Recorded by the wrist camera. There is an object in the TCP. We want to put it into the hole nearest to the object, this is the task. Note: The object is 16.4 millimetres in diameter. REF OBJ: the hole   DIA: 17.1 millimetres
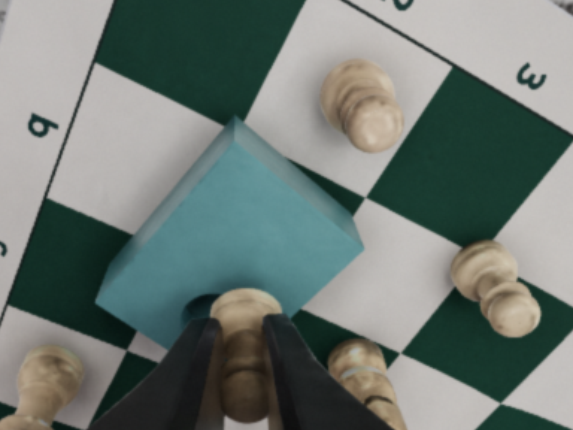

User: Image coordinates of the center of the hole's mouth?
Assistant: (214, 322)
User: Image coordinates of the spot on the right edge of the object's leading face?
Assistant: (282, 315)
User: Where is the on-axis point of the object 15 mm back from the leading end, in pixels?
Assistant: (246, 363)
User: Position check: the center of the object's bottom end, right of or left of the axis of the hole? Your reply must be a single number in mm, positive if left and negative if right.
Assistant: -7.6
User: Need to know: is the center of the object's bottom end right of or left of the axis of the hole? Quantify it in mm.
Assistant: 7.6 mm right
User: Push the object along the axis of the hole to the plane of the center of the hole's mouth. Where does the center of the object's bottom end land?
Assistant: (245, 289)
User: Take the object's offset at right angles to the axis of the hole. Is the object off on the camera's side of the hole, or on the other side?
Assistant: the camera's side
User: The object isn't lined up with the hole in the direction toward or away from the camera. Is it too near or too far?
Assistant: Too near
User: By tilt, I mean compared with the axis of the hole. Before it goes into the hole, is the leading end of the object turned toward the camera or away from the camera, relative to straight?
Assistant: toward
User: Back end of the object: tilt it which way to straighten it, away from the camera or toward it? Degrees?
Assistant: Toward the camera, 9.8°
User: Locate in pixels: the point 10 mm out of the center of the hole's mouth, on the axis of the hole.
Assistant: (212, 346)
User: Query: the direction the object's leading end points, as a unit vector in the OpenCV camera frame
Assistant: [0.01, -0.66, 0.75]
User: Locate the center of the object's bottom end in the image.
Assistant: (246, 314)
